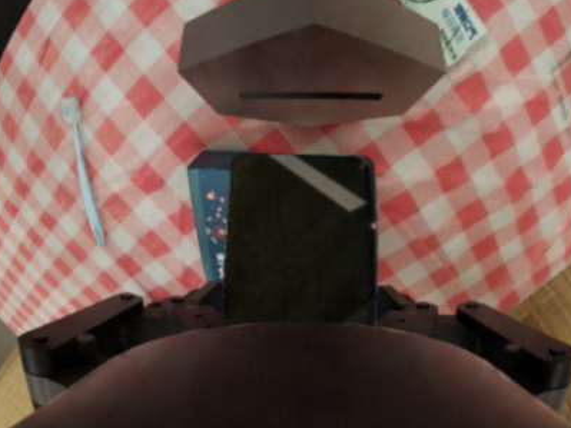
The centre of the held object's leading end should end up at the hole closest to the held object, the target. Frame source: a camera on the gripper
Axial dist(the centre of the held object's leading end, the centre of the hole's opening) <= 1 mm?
No
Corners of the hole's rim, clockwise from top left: [238, 92], [385, 93], [380, 100], [242, 99]
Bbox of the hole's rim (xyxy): [238, 92, 385, 100]
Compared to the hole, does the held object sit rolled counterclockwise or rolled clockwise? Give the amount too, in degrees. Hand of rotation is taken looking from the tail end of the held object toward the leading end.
Clockwise, 1°
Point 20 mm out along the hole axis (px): [311, 131]
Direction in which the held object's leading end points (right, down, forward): [0.03, -0.93, 0.37]
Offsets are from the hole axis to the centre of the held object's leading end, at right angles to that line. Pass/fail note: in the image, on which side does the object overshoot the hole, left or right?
Left
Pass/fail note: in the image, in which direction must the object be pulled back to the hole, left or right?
Right
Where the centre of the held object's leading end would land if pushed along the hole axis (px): [302, 95]
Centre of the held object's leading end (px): [302, 154]
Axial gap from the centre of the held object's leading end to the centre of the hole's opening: 33 mm
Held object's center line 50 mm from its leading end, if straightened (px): [301, 250]
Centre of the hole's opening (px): [311, 95]
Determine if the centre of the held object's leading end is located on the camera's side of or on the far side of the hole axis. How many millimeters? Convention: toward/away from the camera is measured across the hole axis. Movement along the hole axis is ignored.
Can't tell exactly from this view: somewhere between 6 mm to the camera's side and 4 mm to the far side. I'd look again from closer, or from another side.
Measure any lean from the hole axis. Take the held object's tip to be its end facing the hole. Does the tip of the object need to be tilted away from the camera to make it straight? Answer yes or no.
no
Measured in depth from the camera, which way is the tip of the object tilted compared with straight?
Away from the camera
